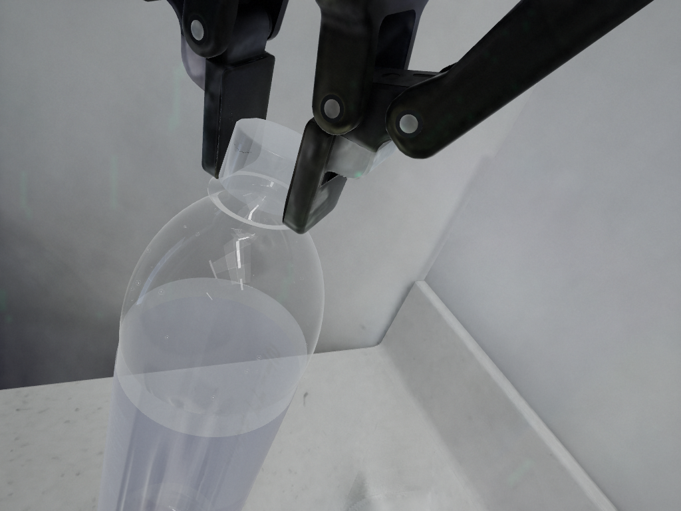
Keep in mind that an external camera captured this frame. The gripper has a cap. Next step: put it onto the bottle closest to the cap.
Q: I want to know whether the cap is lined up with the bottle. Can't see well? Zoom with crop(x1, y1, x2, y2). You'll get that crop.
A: crop(180, 100, 350, 270)
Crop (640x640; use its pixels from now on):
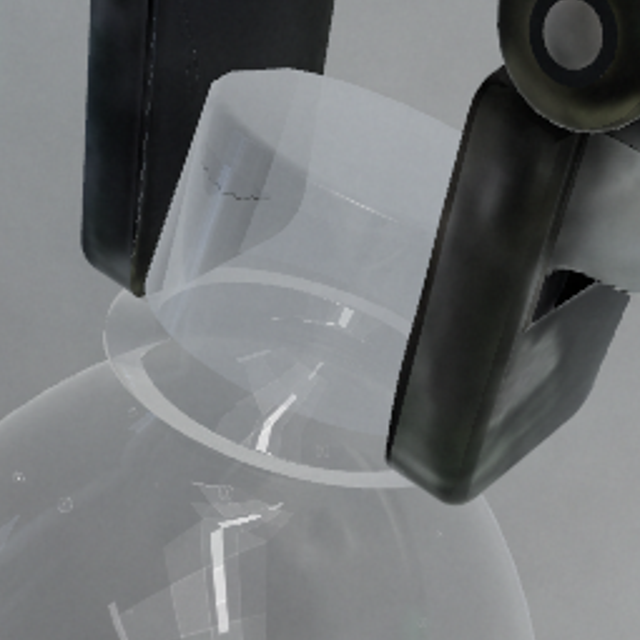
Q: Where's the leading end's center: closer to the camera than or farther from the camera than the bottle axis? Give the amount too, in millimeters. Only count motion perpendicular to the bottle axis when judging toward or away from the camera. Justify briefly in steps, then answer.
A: Leading end at (318, 340), bottle at (307, 357)
Gap along the axis ≈ 1.6 mm
Pushed straight on, it lands at (313, 356)
Its miss has a component of 3.3 px farther from the camera
Scale that way ≈ 5.29 px/mm
Offset = 3.3 / 5.29 = 0.6 mm
Answer: 0.6 mm farther
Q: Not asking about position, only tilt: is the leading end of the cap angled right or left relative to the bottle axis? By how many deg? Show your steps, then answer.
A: Leading end at (318, 340)
10 mm back along its center line: (360, 236)
If it were straight, that would be at (349, 234)
The difference has a component of 10.3 px right
At about 12.48 px/mm, that's 10.3 / 12.48 = 0.8 mm
Its upper end leans asin(0.8 / 10) = 5° that way, so its leading end points left
Answer: 5 deg left
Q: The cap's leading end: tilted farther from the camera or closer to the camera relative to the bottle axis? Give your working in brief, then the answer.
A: Leading end at (318, 340)
10 mm back along its center line: (360, 236)
If it were straight, that would be at (349, 234)
The difference has a component of 2.3 px farther from the camera
At about 4.7 px/mm, that's 2.3 / 4.7 = 0.5 mm
Its upper end leans asin(0.5 / 10) = 3° that way, so its leading end points closer to the camera
Answer: Closer
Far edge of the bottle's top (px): (330, 280)
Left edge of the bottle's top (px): (111, 296)
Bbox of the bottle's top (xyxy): [106, 261, 494, 469]
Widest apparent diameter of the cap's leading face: 358 px
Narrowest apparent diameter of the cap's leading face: 138 px
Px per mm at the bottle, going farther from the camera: 5.3
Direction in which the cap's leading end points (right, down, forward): [-0.42, 0.79, 0.45]
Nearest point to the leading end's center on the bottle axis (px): (312, 341)
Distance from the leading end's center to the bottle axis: 0.8 mm
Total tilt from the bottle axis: 5 deg
